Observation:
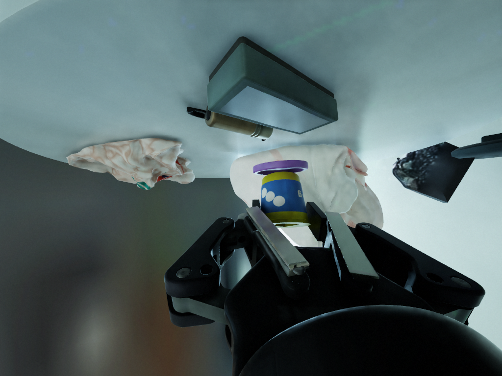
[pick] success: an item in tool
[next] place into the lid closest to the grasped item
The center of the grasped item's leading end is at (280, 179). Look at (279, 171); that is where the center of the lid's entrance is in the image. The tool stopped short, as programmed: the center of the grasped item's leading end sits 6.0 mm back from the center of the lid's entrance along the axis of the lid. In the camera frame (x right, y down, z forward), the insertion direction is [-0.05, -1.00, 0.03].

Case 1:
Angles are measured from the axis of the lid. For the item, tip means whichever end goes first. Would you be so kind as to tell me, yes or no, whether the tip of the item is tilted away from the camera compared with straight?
Yes

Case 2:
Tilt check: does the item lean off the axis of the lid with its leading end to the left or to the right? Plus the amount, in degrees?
1° left

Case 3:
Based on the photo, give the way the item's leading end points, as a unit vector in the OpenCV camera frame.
[-0.01, -0.94, 0.33]

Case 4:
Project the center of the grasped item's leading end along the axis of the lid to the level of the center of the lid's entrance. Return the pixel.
(279, 173)
